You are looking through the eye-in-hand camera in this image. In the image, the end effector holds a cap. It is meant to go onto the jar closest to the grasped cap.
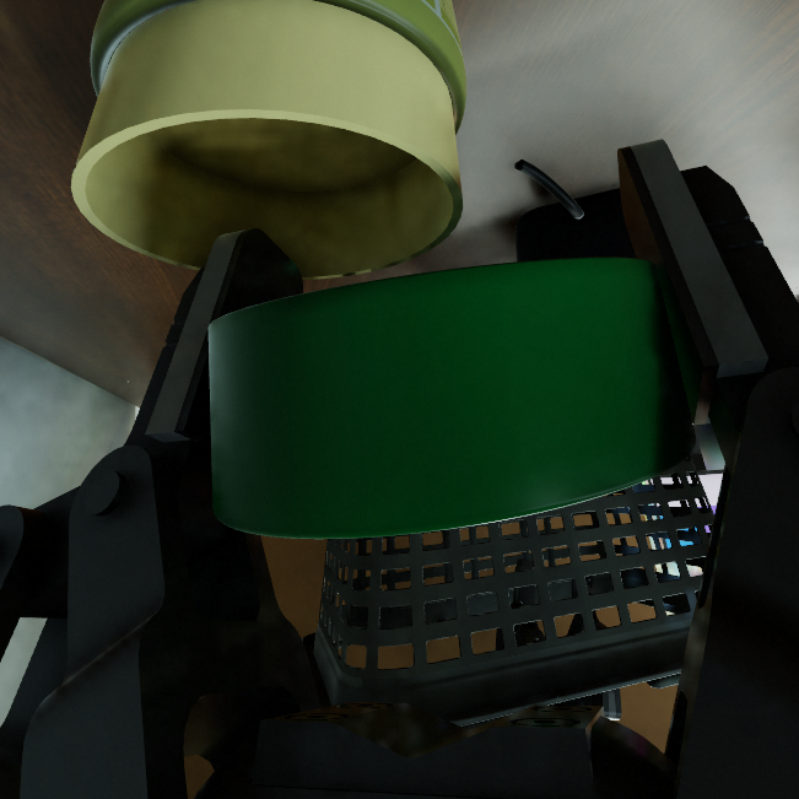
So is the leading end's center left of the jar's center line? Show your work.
Leading end at [436, 304], jar at [284, 220]
Gap along the axis ≈ 15.4 mm
Pushed straight on, it lands at [430, 219]
Its miss has a component of 145.3 px right
Scale that way ≈ 5.76 px/mm
Offset = 145.3 / 5.76 = 25.2 mm
Answer: No
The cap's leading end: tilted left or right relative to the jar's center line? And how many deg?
Left, 5°
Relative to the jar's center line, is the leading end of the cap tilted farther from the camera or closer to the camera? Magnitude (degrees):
Closer, 10°
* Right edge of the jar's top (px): [461, 218]
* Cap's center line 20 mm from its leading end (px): [453, 438]
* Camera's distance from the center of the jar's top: 9.2 cm
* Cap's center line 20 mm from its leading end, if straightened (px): [446, 440]
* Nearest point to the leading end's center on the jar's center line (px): [277, 309]
